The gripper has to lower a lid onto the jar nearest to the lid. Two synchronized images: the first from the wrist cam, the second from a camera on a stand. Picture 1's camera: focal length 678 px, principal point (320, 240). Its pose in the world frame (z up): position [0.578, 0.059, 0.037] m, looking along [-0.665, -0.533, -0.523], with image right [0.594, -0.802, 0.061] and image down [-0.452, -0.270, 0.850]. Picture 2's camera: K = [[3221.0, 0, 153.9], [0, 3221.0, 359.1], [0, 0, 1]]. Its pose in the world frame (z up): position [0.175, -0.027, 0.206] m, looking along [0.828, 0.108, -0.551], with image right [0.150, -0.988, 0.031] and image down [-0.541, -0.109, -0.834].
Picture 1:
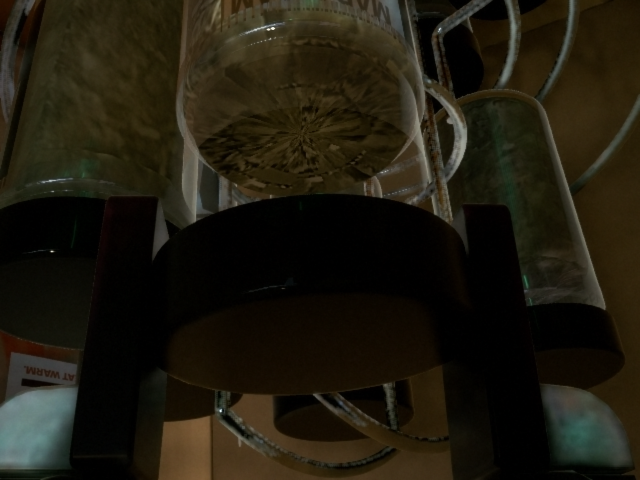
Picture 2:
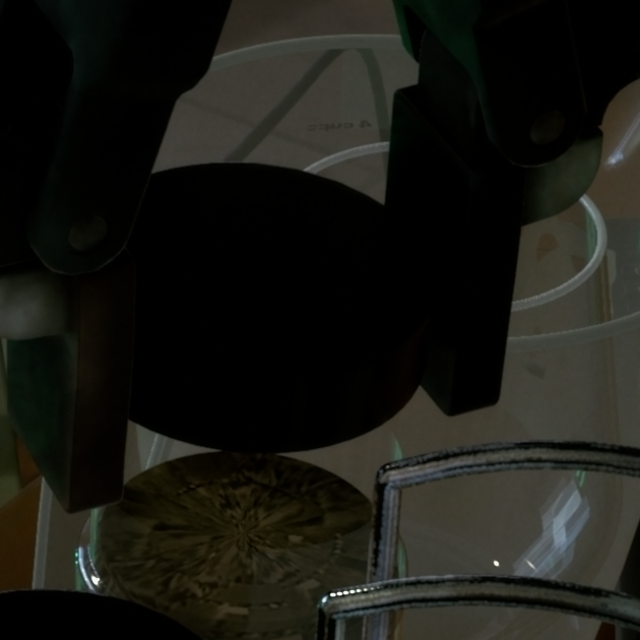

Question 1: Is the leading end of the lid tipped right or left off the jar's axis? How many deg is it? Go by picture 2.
Left, 3°
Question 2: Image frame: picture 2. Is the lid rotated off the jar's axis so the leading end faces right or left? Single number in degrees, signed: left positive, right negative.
+3
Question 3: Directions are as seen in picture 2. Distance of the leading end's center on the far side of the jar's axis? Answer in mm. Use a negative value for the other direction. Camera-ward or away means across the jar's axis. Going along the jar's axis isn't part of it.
+1.6
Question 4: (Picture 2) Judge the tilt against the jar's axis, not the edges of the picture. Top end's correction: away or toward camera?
away
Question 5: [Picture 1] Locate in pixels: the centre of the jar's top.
(302, 134)
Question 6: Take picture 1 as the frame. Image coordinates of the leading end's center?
(309, 272)
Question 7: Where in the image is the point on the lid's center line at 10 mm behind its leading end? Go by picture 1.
(314, 337)
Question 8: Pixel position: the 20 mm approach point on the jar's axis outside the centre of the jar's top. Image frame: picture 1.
(308, 232)
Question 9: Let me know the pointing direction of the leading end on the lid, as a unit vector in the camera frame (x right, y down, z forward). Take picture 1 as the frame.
[-0.07, -0.89, 0.46]
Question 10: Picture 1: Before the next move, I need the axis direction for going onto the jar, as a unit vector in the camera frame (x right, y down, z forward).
[-0.06, -0.85, 0.52]
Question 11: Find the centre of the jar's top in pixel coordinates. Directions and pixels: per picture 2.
(243, 533)
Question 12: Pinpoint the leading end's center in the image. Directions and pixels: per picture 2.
(244, 341)
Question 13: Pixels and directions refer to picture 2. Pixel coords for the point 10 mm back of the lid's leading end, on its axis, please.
(251, 276)
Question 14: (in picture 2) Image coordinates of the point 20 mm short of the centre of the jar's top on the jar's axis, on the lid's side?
(250, 404)
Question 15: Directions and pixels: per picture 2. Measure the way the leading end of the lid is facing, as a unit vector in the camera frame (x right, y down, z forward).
[-0.08, 0.80, 0.60]
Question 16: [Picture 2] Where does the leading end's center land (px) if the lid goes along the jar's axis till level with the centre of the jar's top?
(233, 524)
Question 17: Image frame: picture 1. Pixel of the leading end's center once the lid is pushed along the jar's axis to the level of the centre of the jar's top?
(300, 126)
